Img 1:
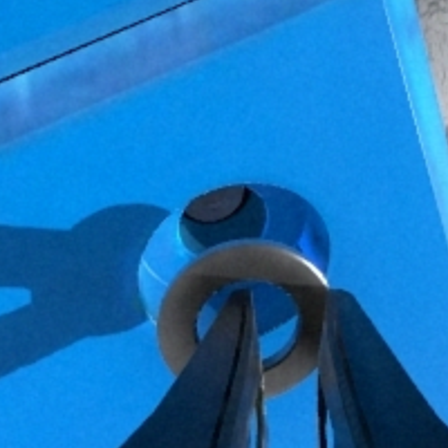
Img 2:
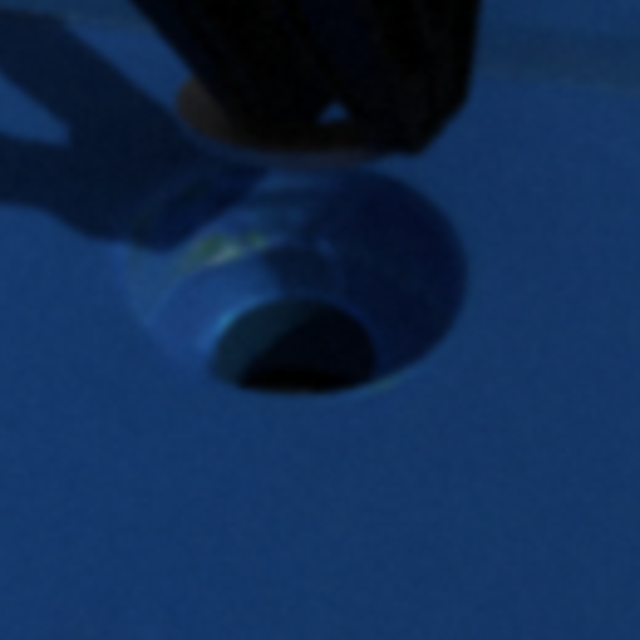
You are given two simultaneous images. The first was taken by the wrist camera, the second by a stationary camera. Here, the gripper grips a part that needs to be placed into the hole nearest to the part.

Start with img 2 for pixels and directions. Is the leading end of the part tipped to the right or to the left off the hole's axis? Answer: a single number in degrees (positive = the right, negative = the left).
2
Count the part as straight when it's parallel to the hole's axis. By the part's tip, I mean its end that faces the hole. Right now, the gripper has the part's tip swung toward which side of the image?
Right
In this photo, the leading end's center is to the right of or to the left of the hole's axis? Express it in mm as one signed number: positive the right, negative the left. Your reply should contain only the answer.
1.1
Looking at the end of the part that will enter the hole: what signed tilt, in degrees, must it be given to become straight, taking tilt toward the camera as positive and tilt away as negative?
-12°
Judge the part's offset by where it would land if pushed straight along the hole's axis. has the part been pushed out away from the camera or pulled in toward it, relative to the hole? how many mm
pushed out away from the camera, 5.9 mm
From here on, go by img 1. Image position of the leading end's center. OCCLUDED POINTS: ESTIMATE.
(247, 317)
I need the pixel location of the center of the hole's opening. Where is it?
(238, 269)
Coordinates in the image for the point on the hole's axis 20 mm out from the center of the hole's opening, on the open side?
(262, 347)
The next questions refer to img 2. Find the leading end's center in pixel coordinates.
(309, 110)
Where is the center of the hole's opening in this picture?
(297, 264)
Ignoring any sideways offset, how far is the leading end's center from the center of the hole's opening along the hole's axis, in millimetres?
18.4 mm
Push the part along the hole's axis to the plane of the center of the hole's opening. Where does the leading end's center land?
(307, 231)
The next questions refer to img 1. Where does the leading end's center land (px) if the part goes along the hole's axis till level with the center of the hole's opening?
(226, 248)
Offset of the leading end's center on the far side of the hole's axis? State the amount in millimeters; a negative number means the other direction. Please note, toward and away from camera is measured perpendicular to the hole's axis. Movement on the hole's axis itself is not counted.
-5.9
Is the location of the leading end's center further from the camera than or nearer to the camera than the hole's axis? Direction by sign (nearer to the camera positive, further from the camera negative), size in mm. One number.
5.9
